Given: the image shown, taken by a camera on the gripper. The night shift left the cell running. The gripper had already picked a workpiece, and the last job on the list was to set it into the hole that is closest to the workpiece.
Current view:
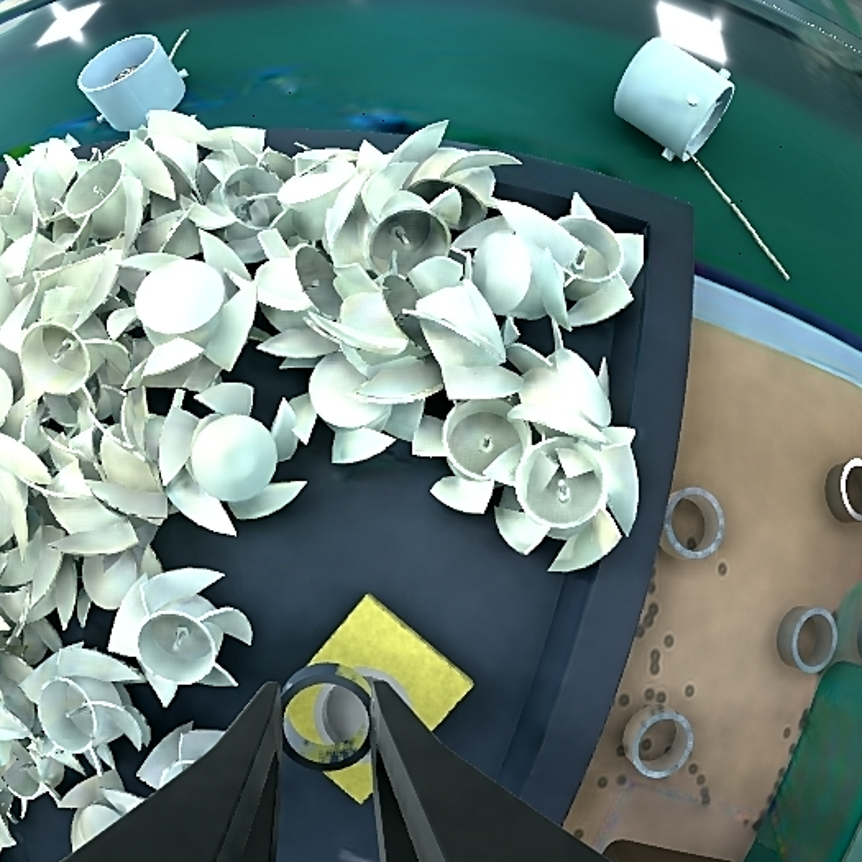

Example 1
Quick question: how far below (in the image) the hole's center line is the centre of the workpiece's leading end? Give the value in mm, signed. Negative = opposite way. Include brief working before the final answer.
Leading end at x=327, y=708, hole at x=362, y=716
Gap along the axis ≈ 33.3 mm
Pushed straight in, it lands at x=349, y=682
Its miss has a component of 32.9 px up in the image
Scale that way ≈ 3.18 px/mm
Offset = 32.9 / 3.18 = 10.3 mm
Answer: -10.3
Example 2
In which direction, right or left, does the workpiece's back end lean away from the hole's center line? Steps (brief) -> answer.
Leading end at x=327, y=708
10 mm back along its center line: x=326, y=722
If it were straight, that would be at x=318, y=719
The difference has a component of 7.8 px right
At about 4.35 px/mm, that's 7.8 / 4.35 = 1.8 mm
Its back end leans asin(1.8 / 10) = 10° that way, so its leading end points left
Answer: Right
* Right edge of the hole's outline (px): x=404, y=717
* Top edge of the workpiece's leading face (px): x=327, y=662
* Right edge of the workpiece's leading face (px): x=375, y=708
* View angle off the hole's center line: 17°
